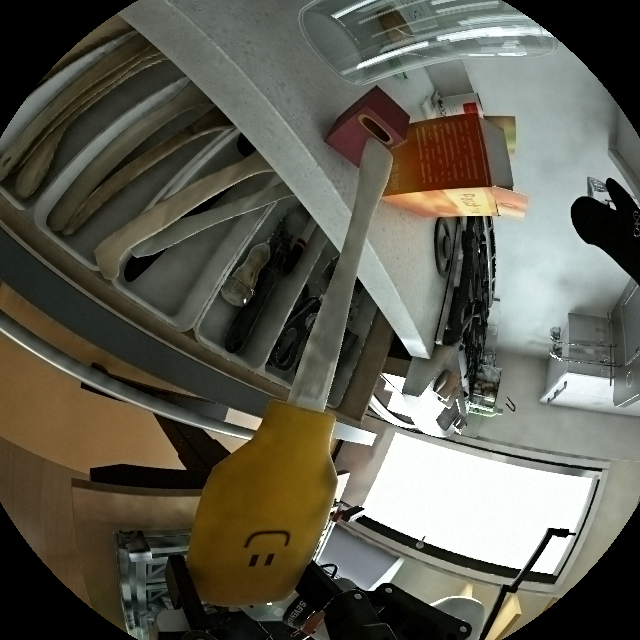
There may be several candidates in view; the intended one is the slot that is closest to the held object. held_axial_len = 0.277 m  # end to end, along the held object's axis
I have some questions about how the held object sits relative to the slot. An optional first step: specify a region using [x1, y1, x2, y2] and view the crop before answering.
[290, 80, 450, 240]
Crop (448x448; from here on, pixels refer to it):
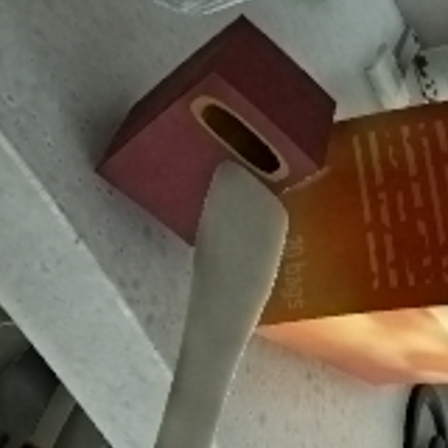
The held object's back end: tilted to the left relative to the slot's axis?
No
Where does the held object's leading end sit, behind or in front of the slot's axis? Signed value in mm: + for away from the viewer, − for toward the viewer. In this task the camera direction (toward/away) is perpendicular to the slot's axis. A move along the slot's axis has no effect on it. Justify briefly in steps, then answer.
Leading end at x=255, y=187, slot at x=241, y=139
Gap along the axis ≈ 8.9 mm
Pushed straight in, it lands at x=261, y=168
Its miss has a component of 21.3 px away from the viewer
Scale that way ≈ 3.14 px/mm
Offset = 21.3 / 3.14 = 6.8 mm
So: 6.8
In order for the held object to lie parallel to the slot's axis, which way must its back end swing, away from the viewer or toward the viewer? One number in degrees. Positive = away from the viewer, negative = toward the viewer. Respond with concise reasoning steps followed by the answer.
Leading end at x=255, y=187
50 mm back along its center line: x=219, y=320
If it were straight, that would be at x=208, y=328
The difference has a component of 10.0 px toward the viewer
At about 3.29 px/mm, that's 10.0 / 3.29 = 3.0 mm
Its back end leans asin(3.0 / 50) = 3° that way, so its leading end points away from the viewer
So: 3
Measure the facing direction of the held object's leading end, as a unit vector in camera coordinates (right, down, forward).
[0.28, -0.92, 0.26]
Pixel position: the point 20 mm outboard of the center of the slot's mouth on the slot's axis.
x=224, y=182
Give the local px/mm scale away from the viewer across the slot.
3.2
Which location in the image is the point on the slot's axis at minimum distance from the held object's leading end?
x=234, y=157
